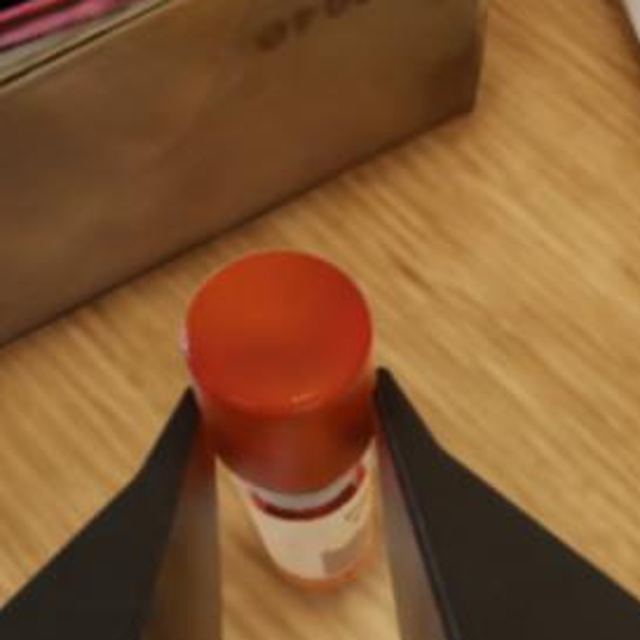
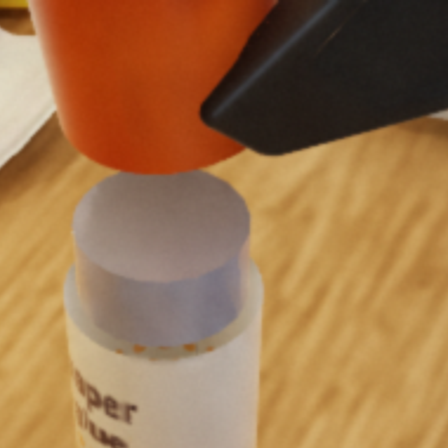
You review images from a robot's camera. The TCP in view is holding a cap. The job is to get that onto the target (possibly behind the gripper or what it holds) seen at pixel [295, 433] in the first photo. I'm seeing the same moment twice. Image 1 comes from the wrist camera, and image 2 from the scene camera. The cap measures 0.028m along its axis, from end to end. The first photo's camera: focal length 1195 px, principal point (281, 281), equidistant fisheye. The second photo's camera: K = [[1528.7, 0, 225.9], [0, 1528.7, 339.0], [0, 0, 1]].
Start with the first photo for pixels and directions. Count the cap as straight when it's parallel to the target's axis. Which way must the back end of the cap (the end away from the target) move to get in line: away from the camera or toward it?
Toward it
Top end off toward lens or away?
away
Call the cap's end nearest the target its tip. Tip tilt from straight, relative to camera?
9° toward the camera.
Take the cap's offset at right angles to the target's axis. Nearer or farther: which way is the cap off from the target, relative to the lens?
Nearer
